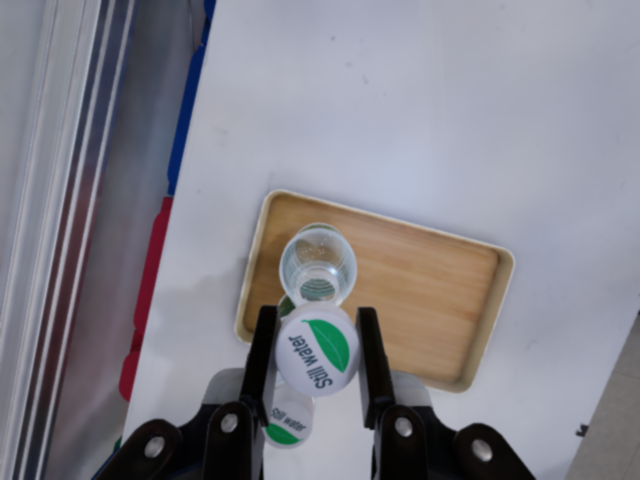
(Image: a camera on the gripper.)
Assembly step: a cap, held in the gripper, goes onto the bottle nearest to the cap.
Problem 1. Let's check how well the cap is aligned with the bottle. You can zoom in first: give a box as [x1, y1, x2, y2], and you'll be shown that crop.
[250, 240, 410, 400]
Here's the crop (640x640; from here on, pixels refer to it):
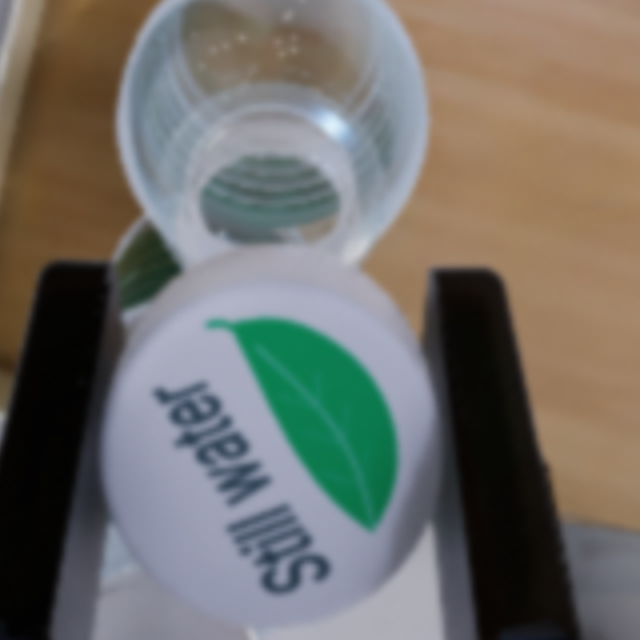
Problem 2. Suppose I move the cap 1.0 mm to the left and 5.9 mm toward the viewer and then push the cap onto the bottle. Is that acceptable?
Not yet. Swing the cap's tail end 9 degrees away from the viewer, pivoting on its leading end. Then make that move, and guide it straight on.
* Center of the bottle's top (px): [268, 231]
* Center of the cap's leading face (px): [272, 401]
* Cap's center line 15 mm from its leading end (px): [271, 454]
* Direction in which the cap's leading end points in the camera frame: [0.00, 0.04, 1.00]
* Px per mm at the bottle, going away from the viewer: 7.1
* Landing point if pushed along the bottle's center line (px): [274, 273]
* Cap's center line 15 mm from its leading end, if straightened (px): [271, 480]
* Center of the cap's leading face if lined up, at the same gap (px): [264, 347]
